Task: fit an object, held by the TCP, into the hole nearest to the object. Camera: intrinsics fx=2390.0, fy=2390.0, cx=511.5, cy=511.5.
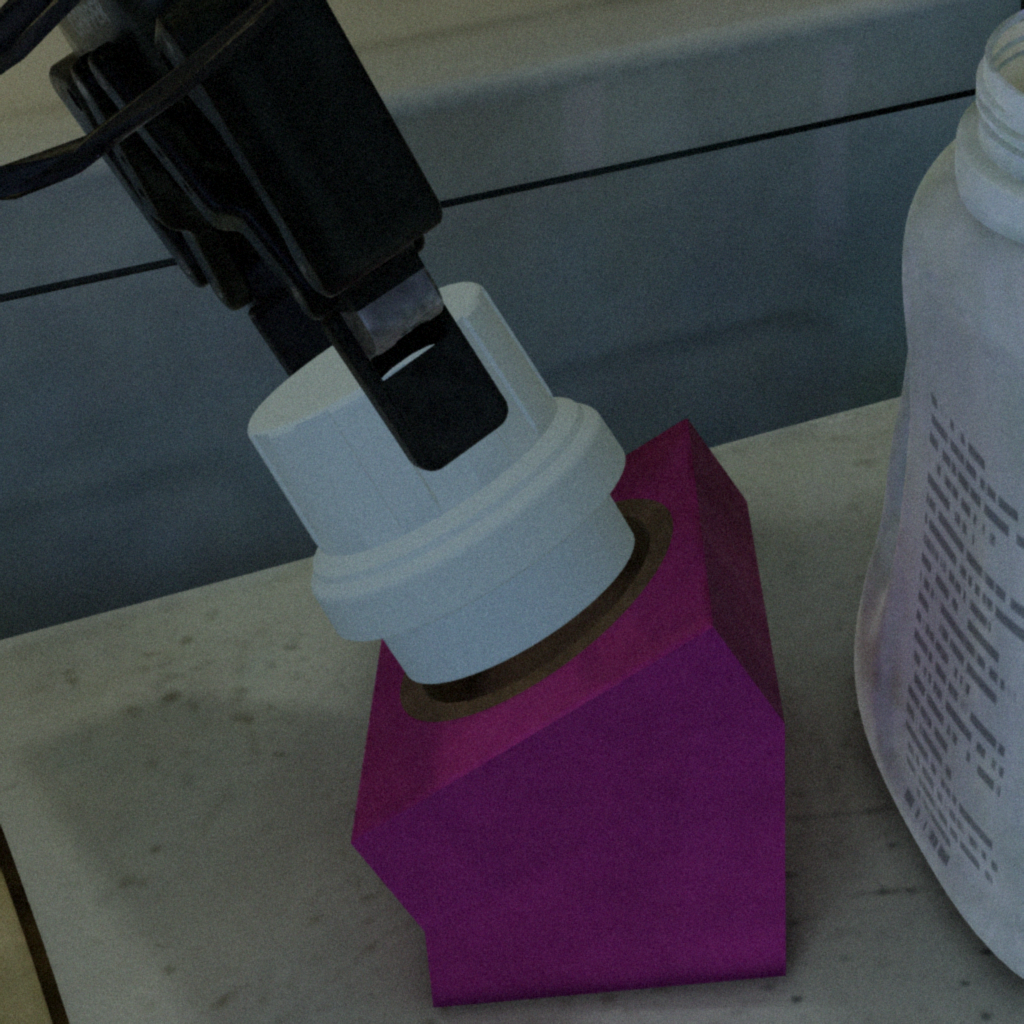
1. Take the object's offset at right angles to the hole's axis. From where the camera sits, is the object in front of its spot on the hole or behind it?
in front
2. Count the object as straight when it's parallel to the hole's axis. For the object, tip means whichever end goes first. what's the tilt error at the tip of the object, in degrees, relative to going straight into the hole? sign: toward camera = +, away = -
+3°
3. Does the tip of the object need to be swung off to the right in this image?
Yes.
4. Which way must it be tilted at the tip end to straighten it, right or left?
right
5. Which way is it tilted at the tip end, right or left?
left
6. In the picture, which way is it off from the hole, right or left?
left
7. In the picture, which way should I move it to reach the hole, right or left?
right
